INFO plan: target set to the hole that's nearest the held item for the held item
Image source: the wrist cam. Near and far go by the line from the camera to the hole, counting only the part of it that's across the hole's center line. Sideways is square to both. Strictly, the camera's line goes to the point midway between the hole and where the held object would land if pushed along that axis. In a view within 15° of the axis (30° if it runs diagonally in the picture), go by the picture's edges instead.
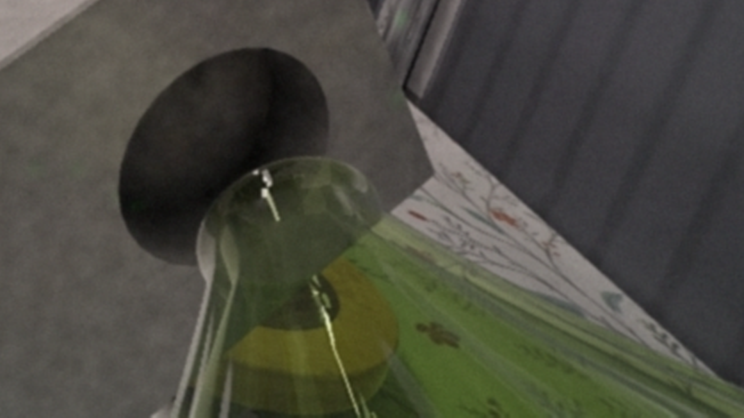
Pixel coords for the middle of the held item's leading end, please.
(288, 228)
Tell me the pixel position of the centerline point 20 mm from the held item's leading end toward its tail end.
(327, 322)
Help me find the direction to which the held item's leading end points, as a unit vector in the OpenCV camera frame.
[-0.23, -0.50, 0.83]
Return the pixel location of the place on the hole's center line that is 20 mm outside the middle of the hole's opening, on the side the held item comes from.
(297, 221)
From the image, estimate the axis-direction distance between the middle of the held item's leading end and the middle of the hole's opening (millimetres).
13.5 mm
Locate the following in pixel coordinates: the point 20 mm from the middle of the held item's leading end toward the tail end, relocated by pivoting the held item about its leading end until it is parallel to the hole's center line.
(365, 300)
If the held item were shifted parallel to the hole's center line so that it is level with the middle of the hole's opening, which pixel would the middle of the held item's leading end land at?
(244, 187)
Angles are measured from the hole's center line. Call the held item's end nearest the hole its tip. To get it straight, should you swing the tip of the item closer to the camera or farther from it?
closer
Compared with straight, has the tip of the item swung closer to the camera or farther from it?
farther
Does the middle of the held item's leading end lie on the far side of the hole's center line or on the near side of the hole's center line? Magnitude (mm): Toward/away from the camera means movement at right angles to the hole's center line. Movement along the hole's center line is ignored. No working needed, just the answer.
far side, 6.7 mm
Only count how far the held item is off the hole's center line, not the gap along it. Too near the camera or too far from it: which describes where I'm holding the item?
Too far from it.
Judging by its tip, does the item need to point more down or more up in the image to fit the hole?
down
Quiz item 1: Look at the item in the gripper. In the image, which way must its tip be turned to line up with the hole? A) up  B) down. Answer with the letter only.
B
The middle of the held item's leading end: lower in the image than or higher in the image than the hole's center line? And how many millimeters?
lower, 1.7 mm
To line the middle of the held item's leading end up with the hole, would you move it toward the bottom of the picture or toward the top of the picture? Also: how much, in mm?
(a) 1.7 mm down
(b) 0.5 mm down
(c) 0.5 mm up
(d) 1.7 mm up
d
